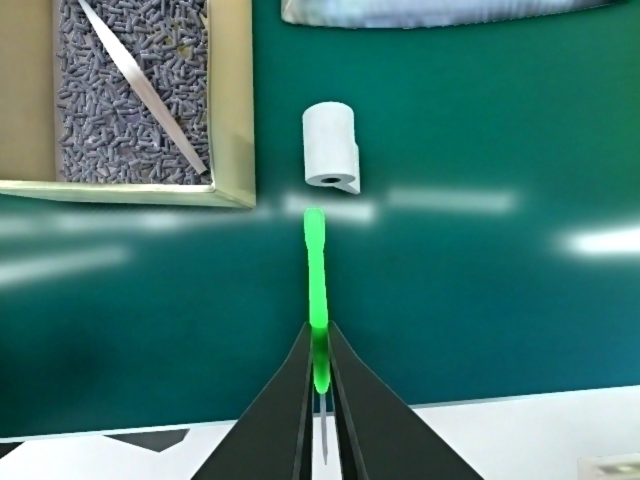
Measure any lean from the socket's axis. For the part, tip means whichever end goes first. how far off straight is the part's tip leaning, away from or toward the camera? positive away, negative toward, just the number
-8°
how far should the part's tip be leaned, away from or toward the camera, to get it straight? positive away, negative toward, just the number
+8°
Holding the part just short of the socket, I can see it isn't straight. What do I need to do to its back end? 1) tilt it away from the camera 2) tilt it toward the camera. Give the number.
2
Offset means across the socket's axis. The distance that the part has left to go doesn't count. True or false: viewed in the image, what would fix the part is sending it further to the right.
True
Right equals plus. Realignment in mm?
8.0 mm
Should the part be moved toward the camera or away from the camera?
away from the camera
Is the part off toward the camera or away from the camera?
toward the camera
